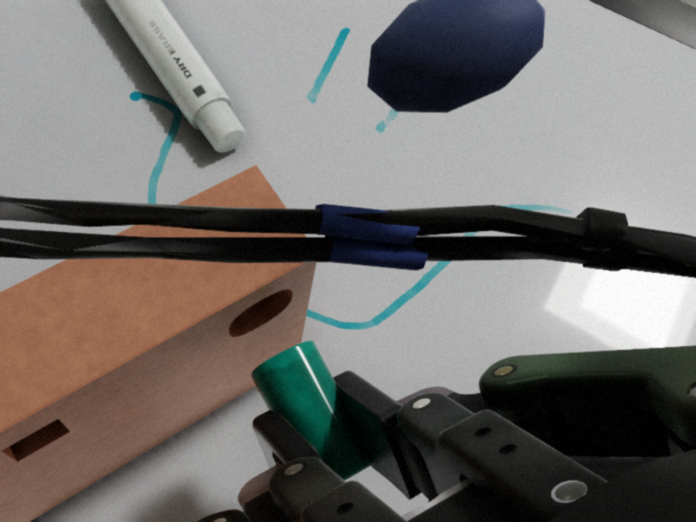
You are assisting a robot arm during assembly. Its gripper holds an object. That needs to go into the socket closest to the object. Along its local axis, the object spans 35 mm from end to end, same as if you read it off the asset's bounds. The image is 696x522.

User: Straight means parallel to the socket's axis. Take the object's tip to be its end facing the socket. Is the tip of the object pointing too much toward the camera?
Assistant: Yes
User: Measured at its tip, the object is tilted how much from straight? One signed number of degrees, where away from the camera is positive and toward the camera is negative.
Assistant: -4°
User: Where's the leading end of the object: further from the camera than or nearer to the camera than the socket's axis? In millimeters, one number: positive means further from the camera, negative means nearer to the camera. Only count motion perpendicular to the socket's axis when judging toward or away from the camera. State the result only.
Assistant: 6.9
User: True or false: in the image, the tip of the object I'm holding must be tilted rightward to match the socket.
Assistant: False
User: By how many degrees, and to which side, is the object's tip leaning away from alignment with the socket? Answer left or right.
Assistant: 5 degrees, right
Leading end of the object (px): (282, 358)
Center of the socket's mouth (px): (261, 313)
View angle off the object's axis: 81 degrees
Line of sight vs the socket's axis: 73 degrees
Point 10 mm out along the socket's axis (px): (281, 344)
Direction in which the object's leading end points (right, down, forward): [-0.48, -0.85, 0.22]
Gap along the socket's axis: 11.2 mm
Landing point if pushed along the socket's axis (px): (259, 323)
